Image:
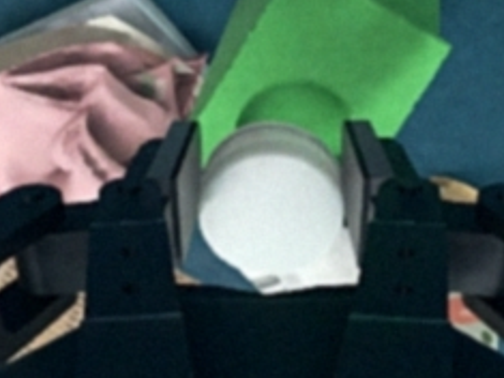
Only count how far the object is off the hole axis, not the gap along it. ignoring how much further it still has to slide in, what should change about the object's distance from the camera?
make it closer
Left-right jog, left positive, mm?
-7.8 mm
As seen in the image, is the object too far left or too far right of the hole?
Too far left
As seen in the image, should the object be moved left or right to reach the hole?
Right
